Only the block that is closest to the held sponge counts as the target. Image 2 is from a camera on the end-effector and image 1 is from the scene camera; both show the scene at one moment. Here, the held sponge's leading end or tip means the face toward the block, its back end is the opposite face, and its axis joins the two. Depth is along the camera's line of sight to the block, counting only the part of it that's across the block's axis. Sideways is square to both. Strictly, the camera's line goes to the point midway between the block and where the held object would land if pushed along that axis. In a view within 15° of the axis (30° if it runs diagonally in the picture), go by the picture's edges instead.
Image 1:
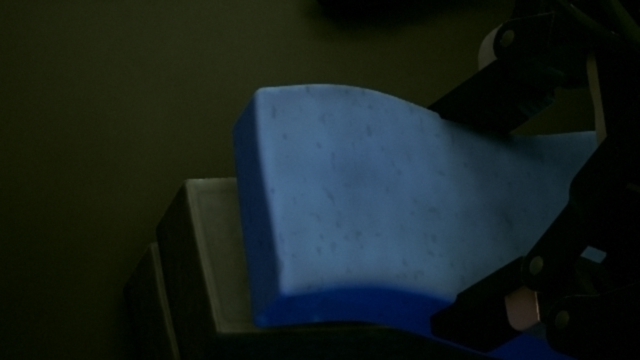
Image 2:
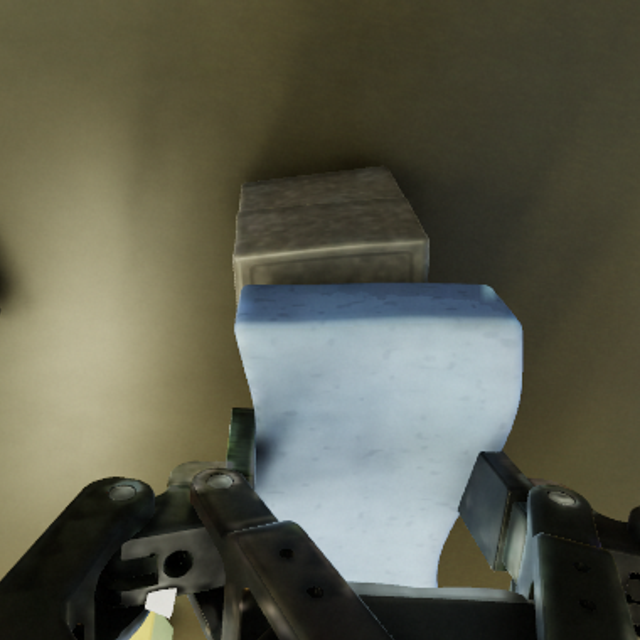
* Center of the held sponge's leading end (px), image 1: (422, 245)
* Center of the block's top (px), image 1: (409, 250)
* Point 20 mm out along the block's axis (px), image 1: (435, 215)
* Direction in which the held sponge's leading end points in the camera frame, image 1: [-0.38, 0.50, 0.78]
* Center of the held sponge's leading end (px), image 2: (348, 443)
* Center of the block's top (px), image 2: (337, 427)
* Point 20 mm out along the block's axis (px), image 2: (345, 478)
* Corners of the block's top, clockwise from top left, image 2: (228, 253), (433, 235), (411, 545), (273, 554)
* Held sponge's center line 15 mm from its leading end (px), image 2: (355, 481)
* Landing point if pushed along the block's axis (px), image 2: (345, 426)
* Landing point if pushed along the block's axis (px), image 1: (412, 258)
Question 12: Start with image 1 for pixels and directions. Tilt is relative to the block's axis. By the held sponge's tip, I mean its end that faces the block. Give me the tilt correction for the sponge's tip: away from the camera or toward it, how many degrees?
Away from the camera, 2°
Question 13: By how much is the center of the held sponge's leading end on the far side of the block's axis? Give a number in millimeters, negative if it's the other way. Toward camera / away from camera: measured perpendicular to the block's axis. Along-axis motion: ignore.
-1.5
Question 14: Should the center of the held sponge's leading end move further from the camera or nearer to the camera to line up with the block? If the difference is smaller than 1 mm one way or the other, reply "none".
Further
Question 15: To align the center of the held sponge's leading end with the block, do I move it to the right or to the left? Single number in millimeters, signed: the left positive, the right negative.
+2.1
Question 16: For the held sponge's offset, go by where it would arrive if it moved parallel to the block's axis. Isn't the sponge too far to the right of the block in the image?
Yes
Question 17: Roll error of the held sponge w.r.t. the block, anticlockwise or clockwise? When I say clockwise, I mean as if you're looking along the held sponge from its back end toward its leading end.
Clockwise
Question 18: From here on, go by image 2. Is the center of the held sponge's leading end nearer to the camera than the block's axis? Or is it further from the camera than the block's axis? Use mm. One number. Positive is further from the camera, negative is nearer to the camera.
-0.2
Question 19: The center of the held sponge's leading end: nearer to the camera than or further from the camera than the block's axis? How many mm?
Nearer, 0.2 mm
